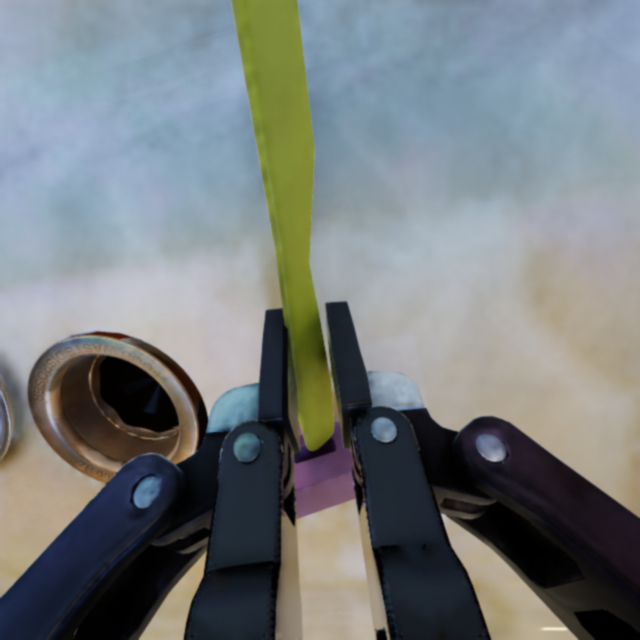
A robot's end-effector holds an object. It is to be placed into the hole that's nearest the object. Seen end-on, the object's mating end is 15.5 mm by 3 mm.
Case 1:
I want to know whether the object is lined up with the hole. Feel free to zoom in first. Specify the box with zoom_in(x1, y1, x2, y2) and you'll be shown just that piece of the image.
zoom_in(240, 340, 410, 510)
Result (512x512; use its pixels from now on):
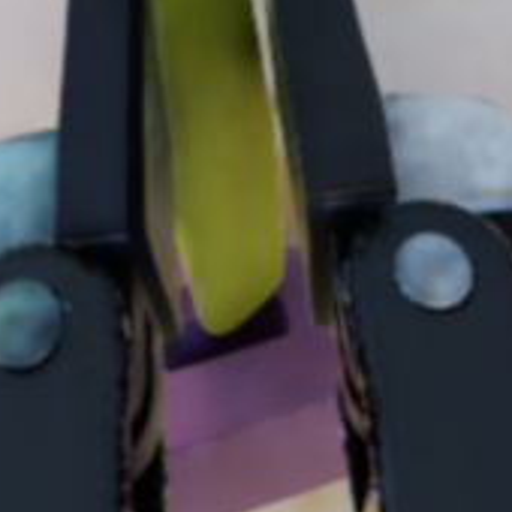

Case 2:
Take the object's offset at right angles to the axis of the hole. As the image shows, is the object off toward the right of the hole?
Yes

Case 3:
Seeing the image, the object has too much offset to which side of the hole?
The right

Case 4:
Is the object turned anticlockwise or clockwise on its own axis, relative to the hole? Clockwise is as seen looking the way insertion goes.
Anticlockwise

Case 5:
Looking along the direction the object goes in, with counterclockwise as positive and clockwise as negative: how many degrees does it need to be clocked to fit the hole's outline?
-28°

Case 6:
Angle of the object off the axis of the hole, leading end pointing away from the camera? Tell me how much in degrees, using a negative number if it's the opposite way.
-3

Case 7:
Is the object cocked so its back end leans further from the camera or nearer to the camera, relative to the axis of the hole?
Further

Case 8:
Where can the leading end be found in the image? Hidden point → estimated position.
(245, 309)

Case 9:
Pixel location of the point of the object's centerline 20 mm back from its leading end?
(231, 215)

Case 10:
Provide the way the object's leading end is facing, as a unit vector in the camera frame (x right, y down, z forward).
[0.09, 0.82, 0.56]

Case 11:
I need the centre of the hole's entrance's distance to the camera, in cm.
13.8 cm

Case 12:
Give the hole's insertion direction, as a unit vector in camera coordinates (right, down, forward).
[0.09, 0.78, 0.61]

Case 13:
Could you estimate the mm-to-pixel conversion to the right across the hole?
7.1

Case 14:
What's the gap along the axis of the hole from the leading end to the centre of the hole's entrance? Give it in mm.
5.7 mm

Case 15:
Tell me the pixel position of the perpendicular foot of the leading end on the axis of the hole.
(218, 311)

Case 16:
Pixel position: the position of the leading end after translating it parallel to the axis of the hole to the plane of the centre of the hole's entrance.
(248, 331)
